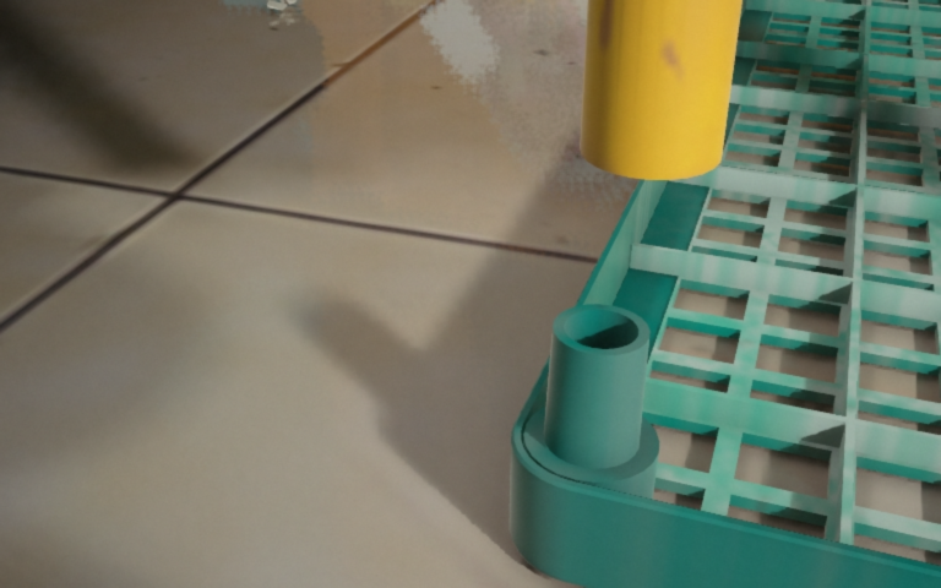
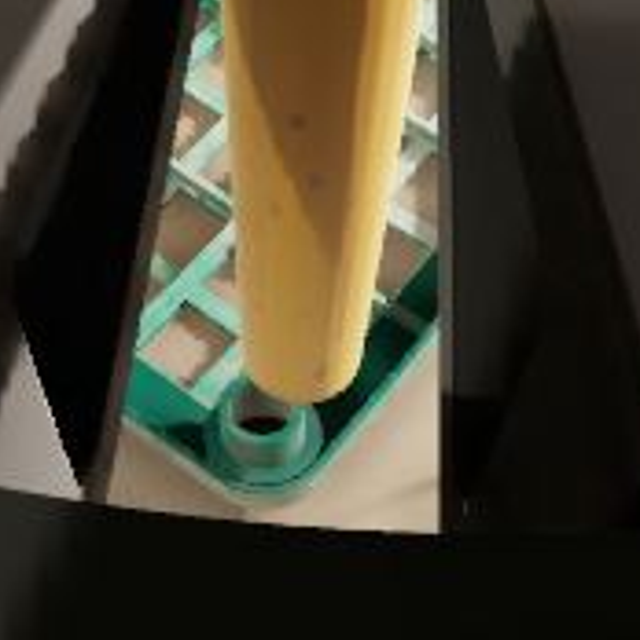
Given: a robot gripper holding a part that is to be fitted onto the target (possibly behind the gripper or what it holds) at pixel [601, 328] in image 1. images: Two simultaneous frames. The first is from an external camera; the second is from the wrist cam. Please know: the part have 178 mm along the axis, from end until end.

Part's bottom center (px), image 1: (650, 151)
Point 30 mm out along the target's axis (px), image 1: (617, 154)
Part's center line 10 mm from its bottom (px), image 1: (656, 81)
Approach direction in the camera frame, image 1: [-0.01, 0.87, 0.50]
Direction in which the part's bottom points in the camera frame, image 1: [0.00, 0.86, 0.51]
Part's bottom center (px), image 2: (301, 352)
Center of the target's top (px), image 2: (261, 407)
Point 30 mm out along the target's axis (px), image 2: (259, 364)
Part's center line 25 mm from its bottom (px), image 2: (303, 310)
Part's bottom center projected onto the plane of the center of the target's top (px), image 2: (299, 400)
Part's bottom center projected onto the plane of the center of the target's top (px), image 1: (628, 350)
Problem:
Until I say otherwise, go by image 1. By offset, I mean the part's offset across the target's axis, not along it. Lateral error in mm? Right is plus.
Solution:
4.6 mm
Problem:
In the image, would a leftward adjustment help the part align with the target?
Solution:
Yes
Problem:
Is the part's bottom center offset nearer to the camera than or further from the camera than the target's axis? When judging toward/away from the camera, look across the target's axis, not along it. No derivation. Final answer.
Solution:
Nearer
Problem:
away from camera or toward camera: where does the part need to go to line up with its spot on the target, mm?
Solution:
away from camera, 5.5 mm
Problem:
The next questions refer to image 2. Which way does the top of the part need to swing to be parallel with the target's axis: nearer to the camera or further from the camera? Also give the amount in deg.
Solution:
1.1 degrees further
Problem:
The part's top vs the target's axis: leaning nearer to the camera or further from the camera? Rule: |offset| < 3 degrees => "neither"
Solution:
neither
